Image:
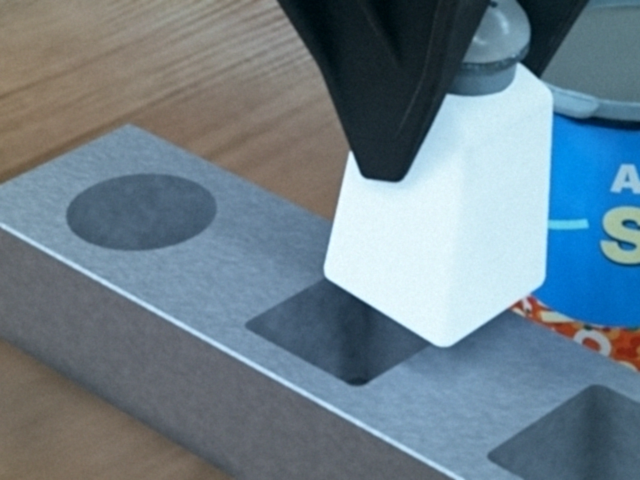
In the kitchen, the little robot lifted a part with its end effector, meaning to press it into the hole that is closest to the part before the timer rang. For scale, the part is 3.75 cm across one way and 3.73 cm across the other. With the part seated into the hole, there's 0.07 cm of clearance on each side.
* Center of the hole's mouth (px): [355, 322]
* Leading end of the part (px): [434, 280]
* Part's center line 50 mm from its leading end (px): [457, 97]
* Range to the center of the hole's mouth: 57.3 cm
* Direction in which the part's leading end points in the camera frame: [-0.07, 0.80, 0.59]
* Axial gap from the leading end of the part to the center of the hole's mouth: 16.1 mm
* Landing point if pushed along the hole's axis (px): [434, 338]
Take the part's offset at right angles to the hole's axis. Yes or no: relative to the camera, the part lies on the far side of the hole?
No
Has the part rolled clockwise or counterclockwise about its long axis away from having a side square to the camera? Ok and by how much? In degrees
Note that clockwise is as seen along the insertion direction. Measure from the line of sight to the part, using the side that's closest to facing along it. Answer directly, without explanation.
Clockwise, 36°
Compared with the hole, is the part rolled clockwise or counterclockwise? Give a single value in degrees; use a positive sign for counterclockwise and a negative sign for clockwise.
3
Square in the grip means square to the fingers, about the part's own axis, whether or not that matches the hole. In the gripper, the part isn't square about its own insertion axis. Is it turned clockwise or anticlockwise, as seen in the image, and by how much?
anticlockwise, 3°
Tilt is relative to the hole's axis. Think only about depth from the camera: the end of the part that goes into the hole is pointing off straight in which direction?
Away from the camera
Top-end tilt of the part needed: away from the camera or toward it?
The top end needs tilting 5° away from the camera.
